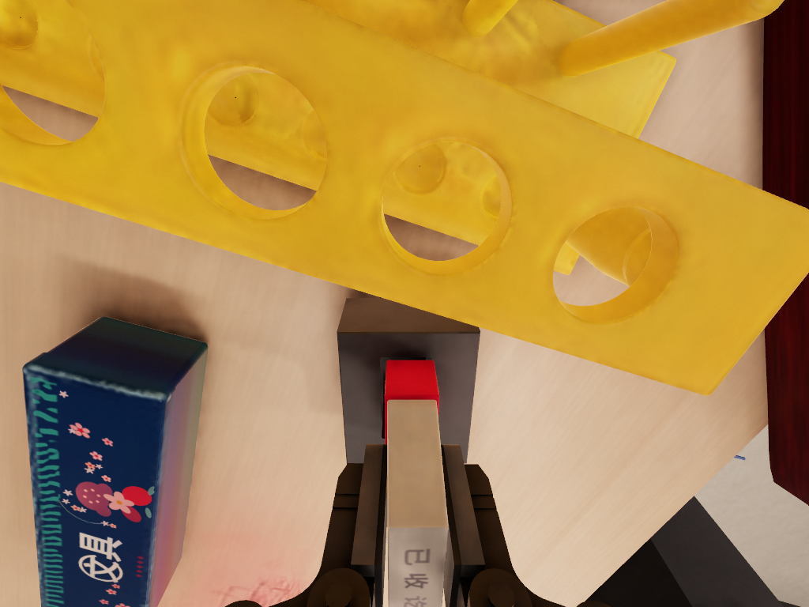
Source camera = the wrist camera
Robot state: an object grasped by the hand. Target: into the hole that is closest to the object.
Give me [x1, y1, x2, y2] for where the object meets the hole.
[200, 187, 620, 607]
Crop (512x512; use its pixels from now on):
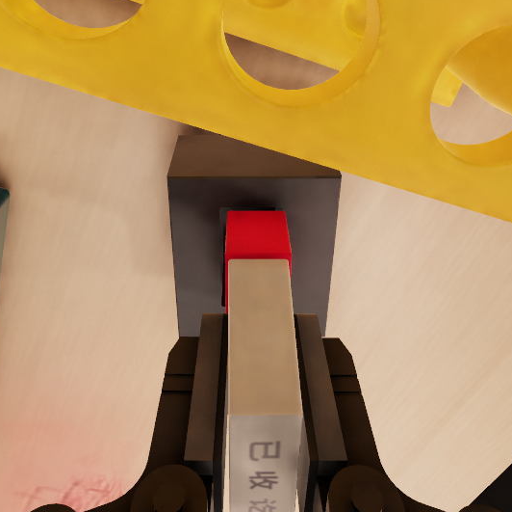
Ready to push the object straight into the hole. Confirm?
No. Move the object 2 mm left and 2 mm away from the camera. Then push it straight in.
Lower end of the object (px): [255, 261]
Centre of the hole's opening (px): [250, 259]
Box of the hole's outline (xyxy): [219, 207, 282, 306]
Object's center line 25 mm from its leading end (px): [257, 321]
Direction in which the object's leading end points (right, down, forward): [-0.01, -0.40, 0.92]
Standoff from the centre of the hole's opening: 4 mm
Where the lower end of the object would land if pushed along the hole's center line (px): [254, 253]
